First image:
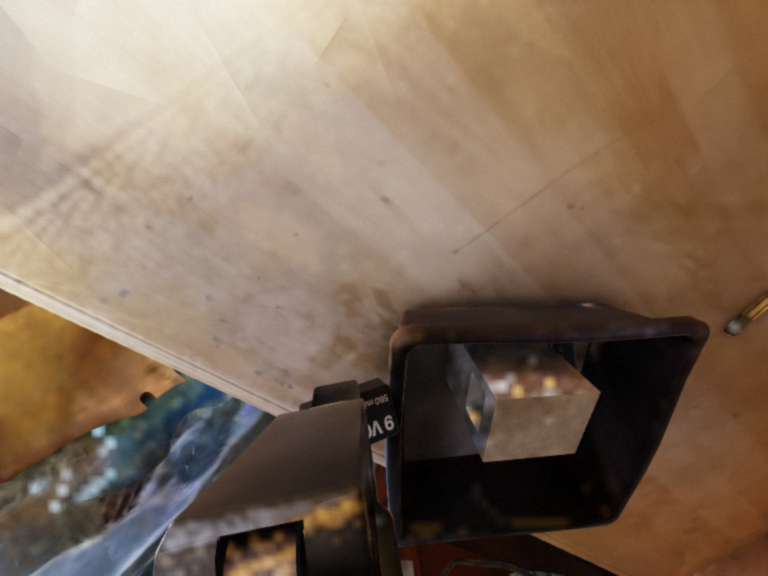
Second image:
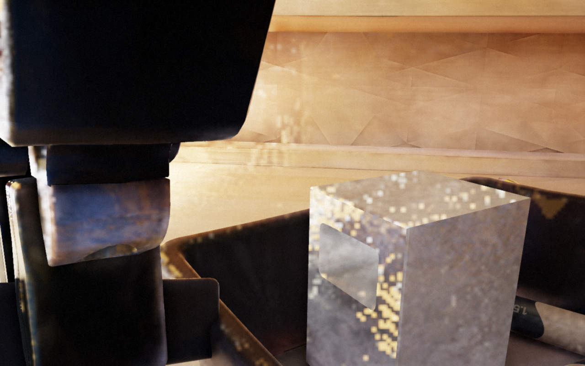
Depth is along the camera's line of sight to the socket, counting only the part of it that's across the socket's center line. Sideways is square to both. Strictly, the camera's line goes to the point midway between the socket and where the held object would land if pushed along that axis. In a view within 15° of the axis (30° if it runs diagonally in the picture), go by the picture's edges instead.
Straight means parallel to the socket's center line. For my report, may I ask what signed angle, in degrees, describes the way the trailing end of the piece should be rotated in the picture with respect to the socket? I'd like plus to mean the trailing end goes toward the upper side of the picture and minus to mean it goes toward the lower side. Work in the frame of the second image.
-10.2°

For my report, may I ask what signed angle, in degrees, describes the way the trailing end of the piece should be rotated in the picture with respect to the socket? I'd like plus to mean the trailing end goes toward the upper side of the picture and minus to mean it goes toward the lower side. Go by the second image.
-10.2°

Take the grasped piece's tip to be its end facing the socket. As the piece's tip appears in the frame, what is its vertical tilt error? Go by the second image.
Tip tilted down

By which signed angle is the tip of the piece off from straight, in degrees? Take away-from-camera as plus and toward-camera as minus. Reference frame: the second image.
+13.1°

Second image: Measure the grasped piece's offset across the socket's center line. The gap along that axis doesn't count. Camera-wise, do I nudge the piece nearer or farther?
nearer

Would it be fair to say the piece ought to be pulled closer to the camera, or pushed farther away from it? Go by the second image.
pulled

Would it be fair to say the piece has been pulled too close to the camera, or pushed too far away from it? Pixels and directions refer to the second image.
pushed

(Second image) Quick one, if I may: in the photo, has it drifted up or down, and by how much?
Down, 2.2 mm

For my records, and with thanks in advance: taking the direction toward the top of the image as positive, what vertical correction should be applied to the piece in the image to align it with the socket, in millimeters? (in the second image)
+2.2 mm

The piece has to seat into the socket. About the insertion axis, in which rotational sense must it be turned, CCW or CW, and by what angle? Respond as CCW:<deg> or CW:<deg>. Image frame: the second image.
CW:24.4
